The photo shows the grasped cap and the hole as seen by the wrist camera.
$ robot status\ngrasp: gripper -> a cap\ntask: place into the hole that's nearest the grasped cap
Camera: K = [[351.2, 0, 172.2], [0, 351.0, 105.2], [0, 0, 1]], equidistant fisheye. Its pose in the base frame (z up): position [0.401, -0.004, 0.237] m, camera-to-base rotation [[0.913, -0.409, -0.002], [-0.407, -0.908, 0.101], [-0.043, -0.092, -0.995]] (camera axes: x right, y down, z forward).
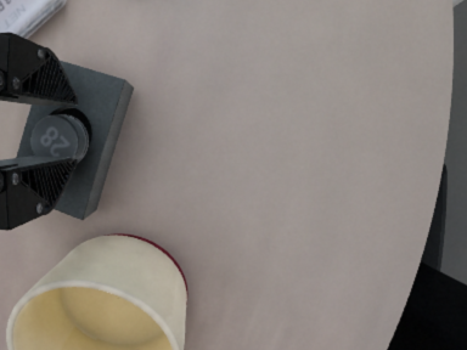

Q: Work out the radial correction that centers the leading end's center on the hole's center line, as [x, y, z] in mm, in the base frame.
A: [1.5, 4.1, 0.0]

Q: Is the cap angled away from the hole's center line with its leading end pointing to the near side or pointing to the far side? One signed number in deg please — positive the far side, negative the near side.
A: -1

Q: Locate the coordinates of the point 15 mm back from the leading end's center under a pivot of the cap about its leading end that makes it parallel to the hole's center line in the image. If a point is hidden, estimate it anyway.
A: (55, 140)

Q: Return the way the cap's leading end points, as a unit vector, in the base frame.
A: [0.03, 0.02, -1.00]

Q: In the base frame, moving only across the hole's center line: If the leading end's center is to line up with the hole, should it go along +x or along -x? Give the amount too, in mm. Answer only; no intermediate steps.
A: +x, 1.5 mm

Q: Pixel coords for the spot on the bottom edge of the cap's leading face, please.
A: (64, 166)

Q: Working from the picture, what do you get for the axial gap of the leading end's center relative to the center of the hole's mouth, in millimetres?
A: 3.9 mm

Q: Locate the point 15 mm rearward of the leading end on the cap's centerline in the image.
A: (54, 141)

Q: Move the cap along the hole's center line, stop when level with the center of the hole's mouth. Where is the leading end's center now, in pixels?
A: (66, 140)

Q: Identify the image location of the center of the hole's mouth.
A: (66, 133)

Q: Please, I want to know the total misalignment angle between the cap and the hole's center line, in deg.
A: 2°
